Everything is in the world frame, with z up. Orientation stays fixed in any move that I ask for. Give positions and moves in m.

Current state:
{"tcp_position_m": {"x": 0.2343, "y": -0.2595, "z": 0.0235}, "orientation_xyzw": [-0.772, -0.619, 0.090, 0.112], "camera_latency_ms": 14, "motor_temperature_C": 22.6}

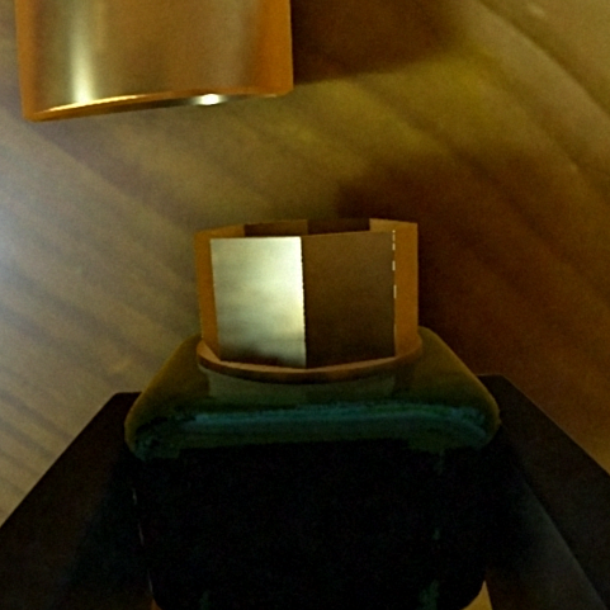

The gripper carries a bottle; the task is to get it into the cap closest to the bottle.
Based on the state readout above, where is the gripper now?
{"x": 0.2343, "y": -0.2595, "z": 0.0235}
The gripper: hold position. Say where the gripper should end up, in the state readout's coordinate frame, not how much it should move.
{"x": 0.2343, "y": -0.2595, "z": 0.0235}
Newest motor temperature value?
22.6 C
